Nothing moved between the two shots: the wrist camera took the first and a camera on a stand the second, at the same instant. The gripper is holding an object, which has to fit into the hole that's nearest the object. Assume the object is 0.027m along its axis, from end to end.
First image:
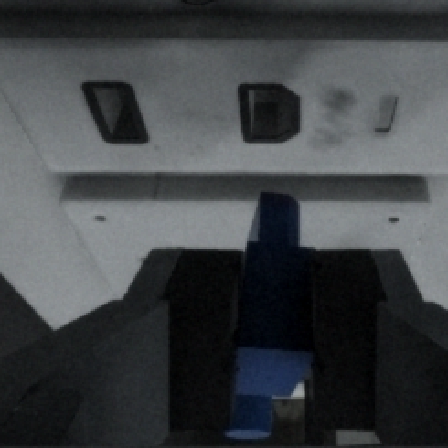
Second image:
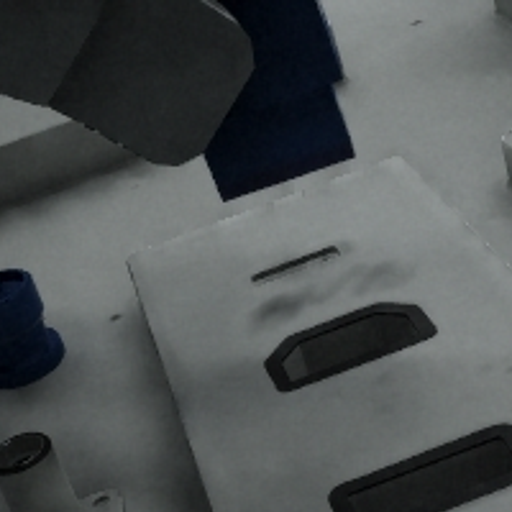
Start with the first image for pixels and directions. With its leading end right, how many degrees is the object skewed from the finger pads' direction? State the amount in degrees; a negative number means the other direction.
0
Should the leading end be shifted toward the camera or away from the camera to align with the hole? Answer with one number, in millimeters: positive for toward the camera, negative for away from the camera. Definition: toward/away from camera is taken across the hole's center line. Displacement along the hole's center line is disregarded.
0
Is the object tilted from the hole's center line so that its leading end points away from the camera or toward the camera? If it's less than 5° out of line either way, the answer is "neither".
neither
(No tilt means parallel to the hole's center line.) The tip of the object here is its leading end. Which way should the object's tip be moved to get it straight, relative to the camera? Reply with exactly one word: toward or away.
toward
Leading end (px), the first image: (273, 218)
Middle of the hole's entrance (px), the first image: (269, 115)
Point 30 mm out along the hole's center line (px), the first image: (263, 238)
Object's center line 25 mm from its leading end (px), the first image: (267, 360)
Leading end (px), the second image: (287, 168)
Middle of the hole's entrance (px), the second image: (345, 341)
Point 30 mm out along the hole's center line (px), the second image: (285, 144)
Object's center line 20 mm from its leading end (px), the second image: (233, 24)
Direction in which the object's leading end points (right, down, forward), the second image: [0.33, 0.80, 0.50]
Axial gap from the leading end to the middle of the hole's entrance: 26 mm
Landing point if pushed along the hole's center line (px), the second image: (339, 337)
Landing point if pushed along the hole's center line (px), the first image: (277, 114)
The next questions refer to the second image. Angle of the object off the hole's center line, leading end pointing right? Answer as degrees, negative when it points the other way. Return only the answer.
3
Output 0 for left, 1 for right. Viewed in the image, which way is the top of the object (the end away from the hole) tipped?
0
